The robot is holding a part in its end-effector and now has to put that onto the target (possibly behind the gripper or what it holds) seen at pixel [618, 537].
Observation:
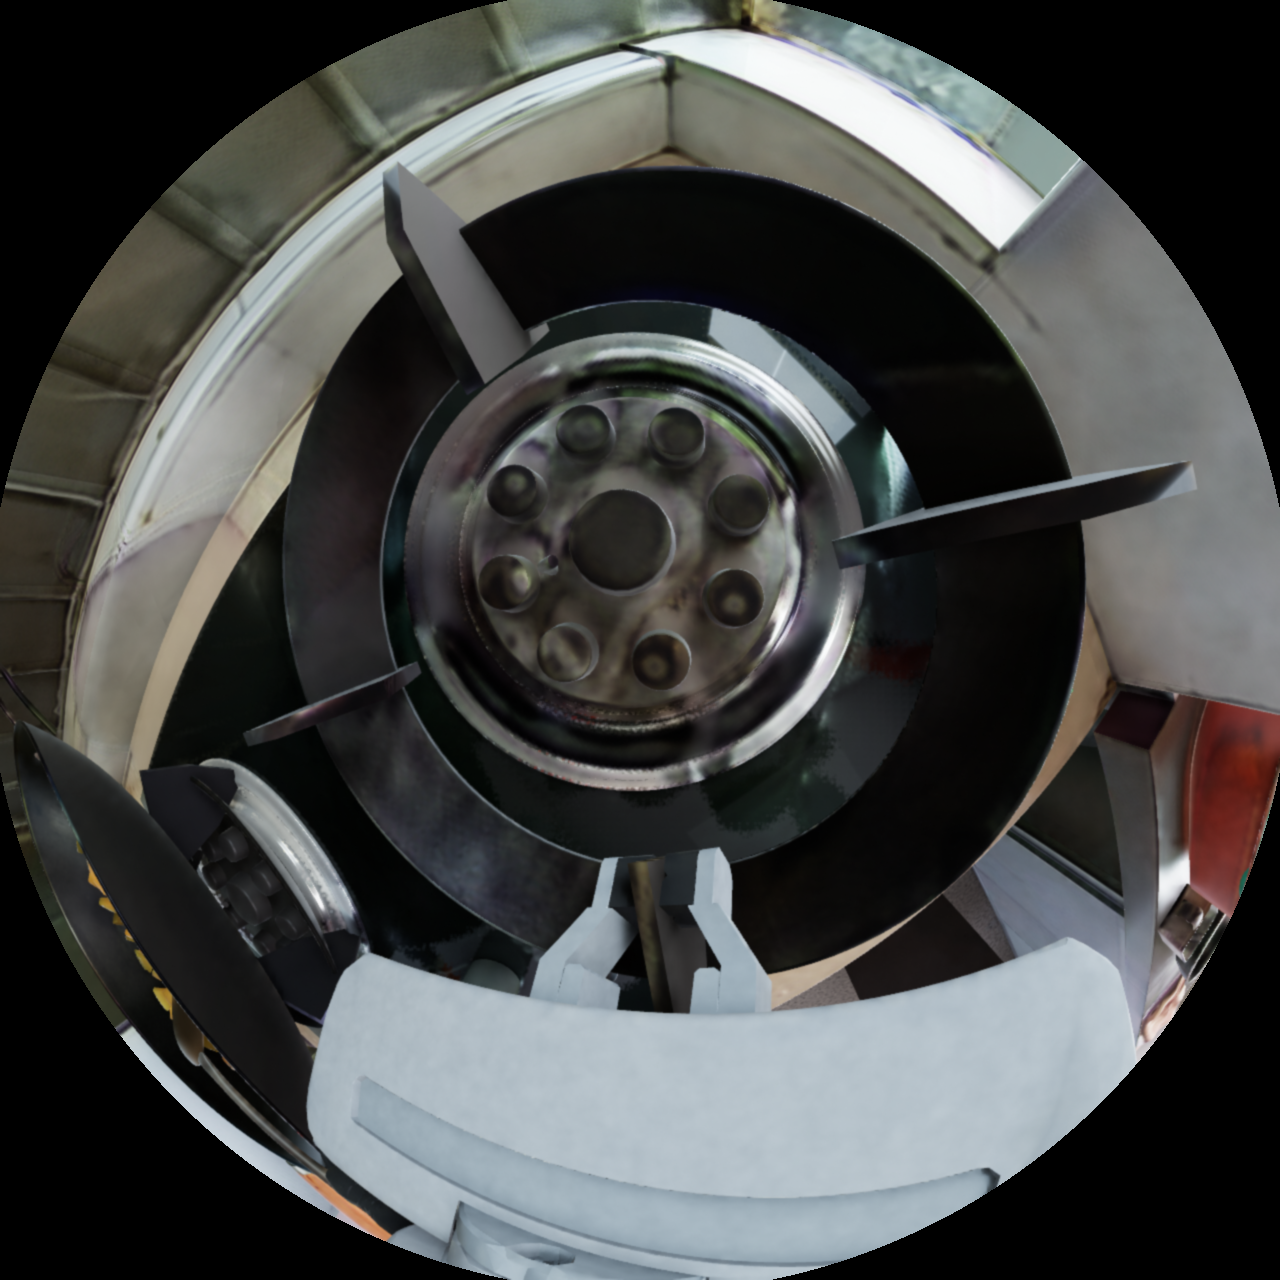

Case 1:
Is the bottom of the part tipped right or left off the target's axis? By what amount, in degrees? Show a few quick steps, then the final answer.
Bottom at [629, 599]
50 mm back along its center line: [560, 632]
If it were straight, that would be at [610, 594]
The difference has a component of 51.2 px left
At about 4.63 px/mm, that's 51.2 / 4.63 = 11.1 mm
Its rear end leans asin(11.1 / 50) = 13° that way, so its bottom points right
Final answer: 13° right

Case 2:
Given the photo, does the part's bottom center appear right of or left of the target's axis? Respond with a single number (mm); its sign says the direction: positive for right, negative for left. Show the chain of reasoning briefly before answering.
Bottom at [629, 599], target at [618, 537]
Gap along the axis ≈ 34.1 mm
Pushed straight on, it lands at [636, 601]
Its miss has a component of 17.9 px right
Scale that way ≈ 2.52 px/mm
Offset = 17.9 / 2.52 = 7.1 mm
Final answer: 7.1

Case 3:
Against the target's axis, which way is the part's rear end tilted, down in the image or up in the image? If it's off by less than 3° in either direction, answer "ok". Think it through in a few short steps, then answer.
Bottom at [629, 599]
50 mm back along its center line: [560, 632]
If it were straight, that would be at [610, 594]
The difference has a component of 38.0 px down in the image
At about 4.72 px/mm, that's 38.0 / 4.72 = 8.1 mm
Its rear end leans asin(8.1 / 50) = 9° that way, so its bottom points up in the image
Final answer: down

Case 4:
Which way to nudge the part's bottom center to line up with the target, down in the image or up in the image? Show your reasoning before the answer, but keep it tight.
Bottom at [629, 599], target at [618, 537]
Gap along the axis ≈ 34.1 mm
Pushed straight on, it lands at [636, 601]
Its miss has a component of 63.6 px down in the image
Scale that way ≈ 2.51 px/mm
Offset = 63.6 / 2.51 = 25.3 mm
Final answer: up
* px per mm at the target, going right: 2.5
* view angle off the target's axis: 11°
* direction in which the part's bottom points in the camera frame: [0.28, -0.23, 0.93]
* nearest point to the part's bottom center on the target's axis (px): [607, 521]
